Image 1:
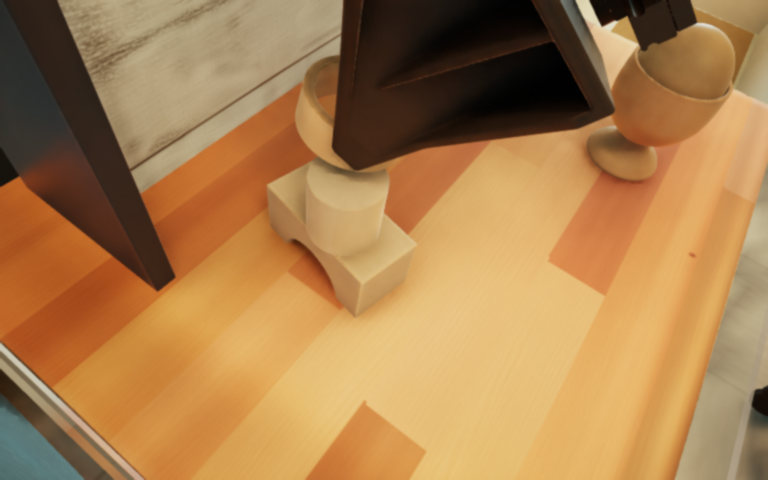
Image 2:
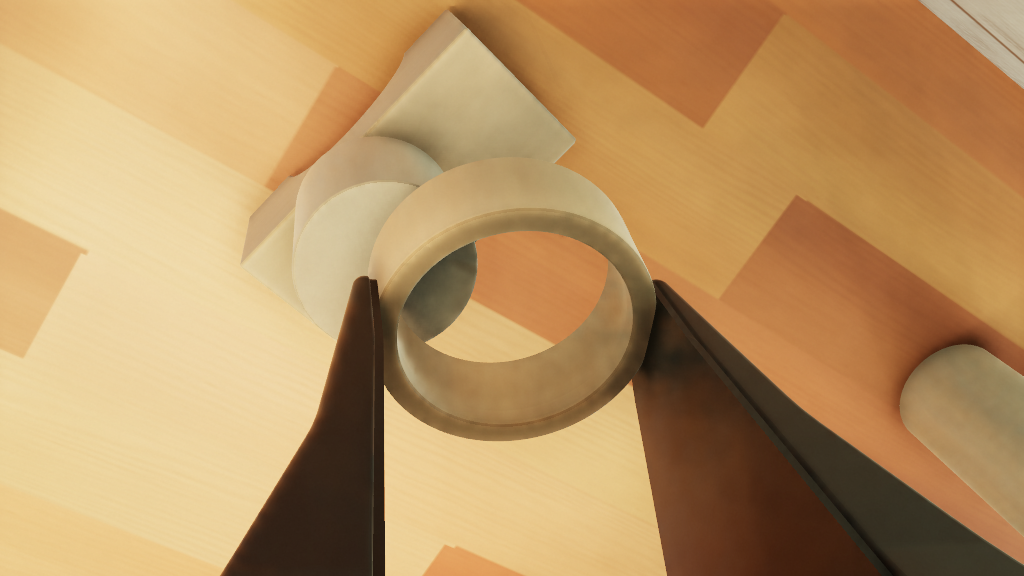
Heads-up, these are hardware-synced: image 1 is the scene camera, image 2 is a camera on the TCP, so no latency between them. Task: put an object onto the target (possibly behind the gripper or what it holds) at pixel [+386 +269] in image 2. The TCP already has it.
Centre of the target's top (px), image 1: (348, 176)
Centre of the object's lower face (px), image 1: (351, 128)
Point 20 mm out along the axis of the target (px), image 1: (353, 133)
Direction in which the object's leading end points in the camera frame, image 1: [-0.32, 0.52, 0.79]
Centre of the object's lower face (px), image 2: (501, 276)
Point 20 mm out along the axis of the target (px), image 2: (396, 323)
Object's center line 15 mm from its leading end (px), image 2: (516, 334)
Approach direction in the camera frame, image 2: [-0.18, -0.38, 0.91]
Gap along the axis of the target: 7.0 mm
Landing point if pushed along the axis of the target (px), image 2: (493, 259)
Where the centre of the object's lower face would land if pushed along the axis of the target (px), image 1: (350, 142)
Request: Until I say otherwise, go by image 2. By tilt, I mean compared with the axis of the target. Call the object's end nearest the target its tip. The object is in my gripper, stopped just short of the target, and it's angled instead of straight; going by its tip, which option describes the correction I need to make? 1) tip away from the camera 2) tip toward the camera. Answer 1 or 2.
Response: 1
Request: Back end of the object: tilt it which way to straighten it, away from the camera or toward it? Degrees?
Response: Toward the camera, 10°
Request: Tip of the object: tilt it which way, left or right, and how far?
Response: 4° to the left
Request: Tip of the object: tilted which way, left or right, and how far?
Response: 4° to the right
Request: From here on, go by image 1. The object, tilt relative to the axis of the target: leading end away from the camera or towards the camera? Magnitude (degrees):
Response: Away, 1 degree
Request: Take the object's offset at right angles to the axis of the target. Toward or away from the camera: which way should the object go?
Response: Toward the camera
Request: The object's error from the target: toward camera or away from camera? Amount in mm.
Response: Away from camera, 16.9 mm.
